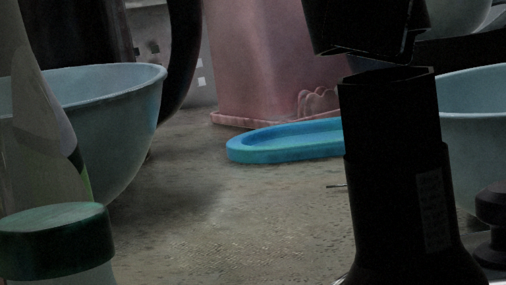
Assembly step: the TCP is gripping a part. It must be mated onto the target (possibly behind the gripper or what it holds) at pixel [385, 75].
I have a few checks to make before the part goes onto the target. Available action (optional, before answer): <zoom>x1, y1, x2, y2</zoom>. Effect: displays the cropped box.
<zoom>270, 0, 470, 200</zoom>
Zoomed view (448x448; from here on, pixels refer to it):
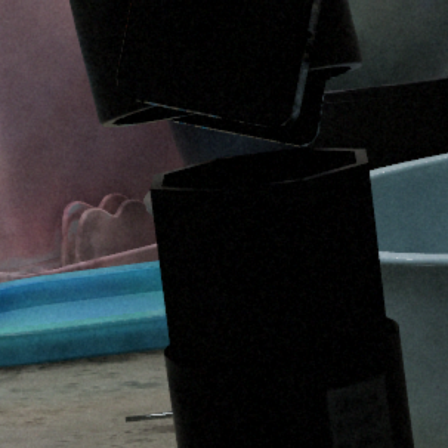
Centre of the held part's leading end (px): (231, 96)
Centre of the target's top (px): (258, 168)
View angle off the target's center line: 81°
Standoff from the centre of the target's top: 0.009 m
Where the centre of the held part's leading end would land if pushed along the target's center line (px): (240, 170)
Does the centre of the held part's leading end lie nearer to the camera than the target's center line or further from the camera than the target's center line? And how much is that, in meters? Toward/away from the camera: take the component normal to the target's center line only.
0.000 m
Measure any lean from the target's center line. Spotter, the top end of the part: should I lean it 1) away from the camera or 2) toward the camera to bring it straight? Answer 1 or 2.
2
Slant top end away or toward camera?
toward
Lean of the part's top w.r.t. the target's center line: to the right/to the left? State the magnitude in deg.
6° left
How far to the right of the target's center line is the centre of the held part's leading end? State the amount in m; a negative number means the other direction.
-0.002
